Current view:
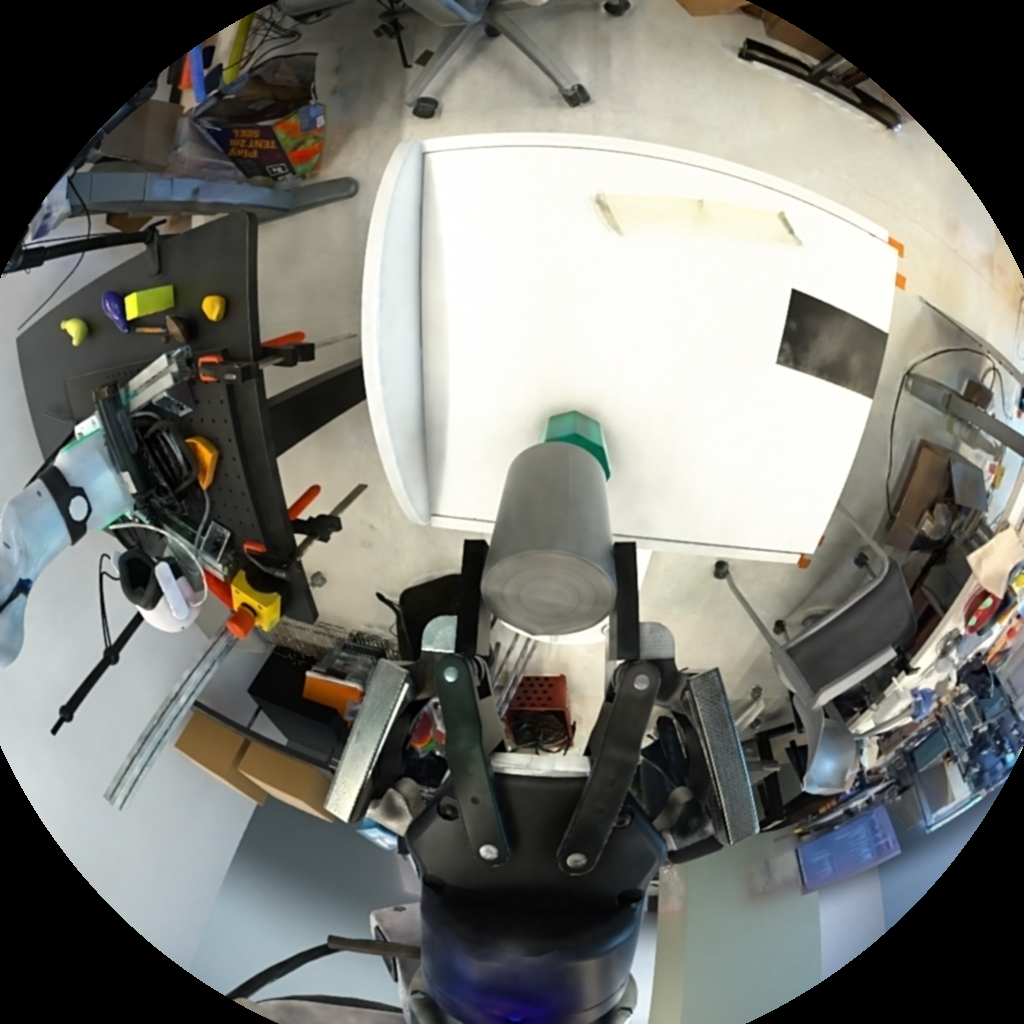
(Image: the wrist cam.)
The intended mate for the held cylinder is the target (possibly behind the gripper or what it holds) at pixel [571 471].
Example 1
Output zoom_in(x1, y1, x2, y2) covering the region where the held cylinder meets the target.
zoom_in(370, 280, 720, 630)
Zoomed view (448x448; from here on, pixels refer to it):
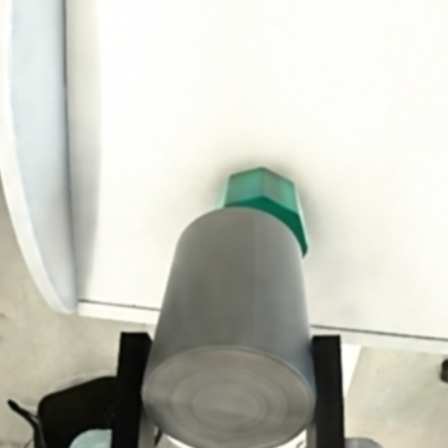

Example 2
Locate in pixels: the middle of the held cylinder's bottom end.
(238, 261)

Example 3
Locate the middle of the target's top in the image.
(257, 244)

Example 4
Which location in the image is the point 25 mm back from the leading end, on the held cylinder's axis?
(235, 310)

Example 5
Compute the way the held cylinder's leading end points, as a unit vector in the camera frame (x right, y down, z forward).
[0.12, -0.64, 0.76]

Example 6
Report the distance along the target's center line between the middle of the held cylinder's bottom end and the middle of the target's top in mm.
30.9 mm

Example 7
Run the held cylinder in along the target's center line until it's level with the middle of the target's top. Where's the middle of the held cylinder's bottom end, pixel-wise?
(241, 224)

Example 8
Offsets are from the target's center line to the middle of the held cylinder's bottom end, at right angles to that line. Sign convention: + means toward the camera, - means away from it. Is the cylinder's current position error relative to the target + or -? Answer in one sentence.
The error is +.

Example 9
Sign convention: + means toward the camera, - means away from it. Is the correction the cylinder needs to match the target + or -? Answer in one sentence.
The correction is -.

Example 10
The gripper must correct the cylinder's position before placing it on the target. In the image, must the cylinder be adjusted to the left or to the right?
To the right

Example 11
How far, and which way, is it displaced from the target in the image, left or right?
6.7 mm left

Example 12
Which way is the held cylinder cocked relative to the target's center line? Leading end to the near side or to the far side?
Near side
